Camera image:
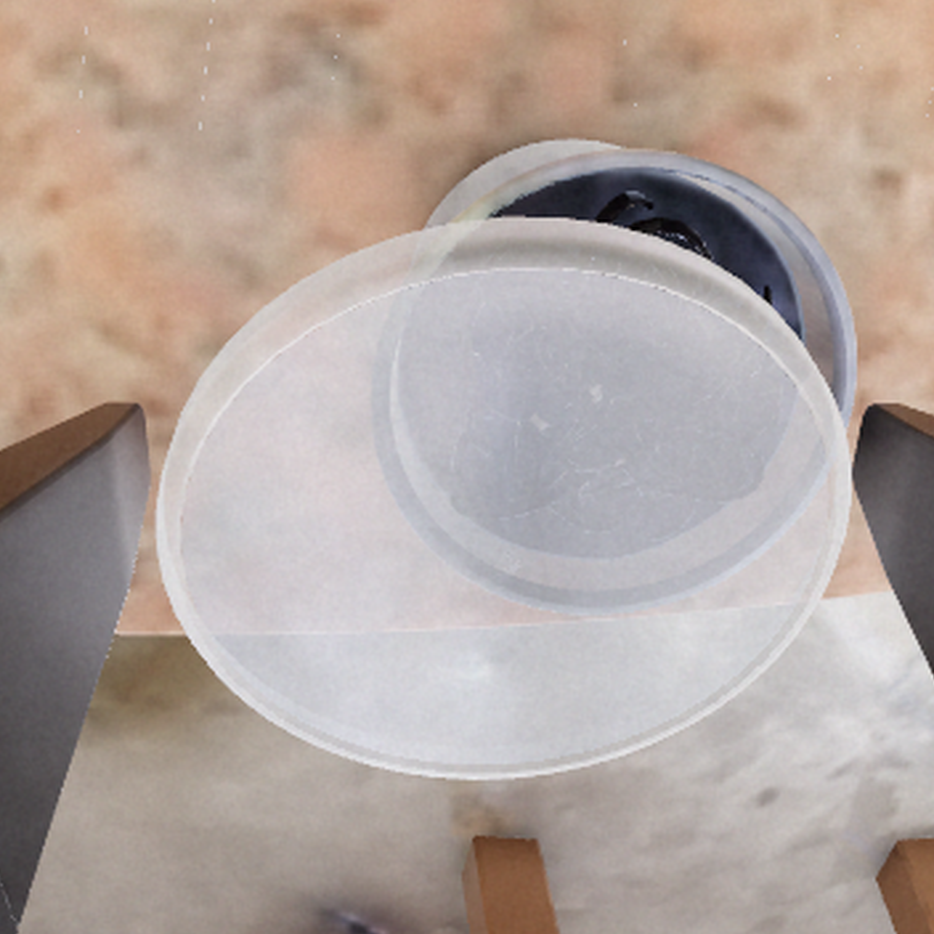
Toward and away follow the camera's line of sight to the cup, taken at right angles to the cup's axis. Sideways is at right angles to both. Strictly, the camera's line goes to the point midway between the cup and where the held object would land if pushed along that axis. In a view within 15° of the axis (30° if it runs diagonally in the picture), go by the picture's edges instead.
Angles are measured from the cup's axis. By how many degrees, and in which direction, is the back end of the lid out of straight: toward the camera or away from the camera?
10°, away from the camera
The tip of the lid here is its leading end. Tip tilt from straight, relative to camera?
10° toward the camera.
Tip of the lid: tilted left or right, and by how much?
Right by 4°
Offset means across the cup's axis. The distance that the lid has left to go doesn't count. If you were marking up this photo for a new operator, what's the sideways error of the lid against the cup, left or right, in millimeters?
Left, 21 mm
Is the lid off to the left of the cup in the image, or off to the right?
It's off to the left.
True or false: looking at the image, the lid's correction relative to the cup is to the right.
True
